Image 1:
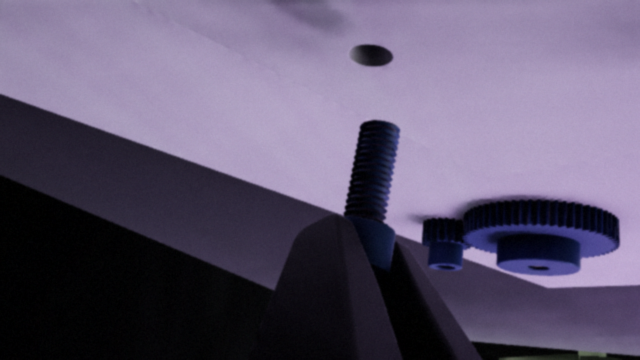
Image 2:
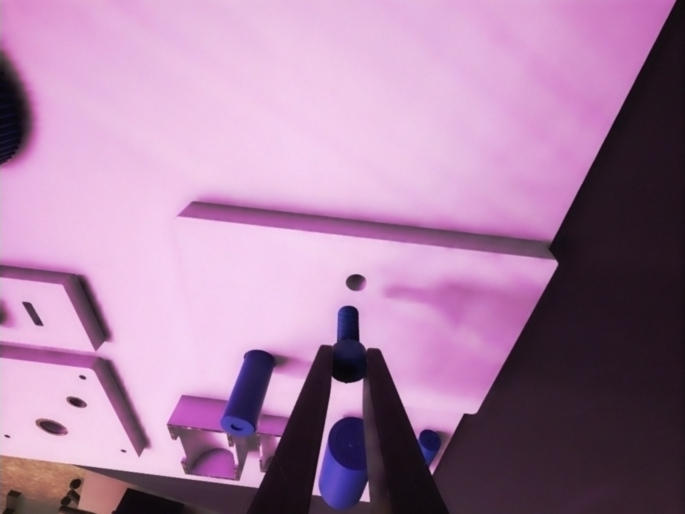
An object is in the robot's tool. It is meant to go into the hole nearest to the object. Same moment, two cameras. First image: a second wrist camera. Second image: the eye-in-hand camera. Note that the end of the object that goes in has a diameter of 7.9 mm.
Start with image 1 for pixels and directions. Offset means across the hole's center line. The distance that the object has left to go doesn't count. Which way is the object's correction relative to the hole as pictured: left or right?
Left
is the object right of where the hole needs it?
yes
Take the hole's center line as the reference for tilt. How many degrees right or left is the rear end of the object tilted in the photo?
4° left.
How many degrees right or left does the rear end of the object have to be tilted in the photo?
4° right.
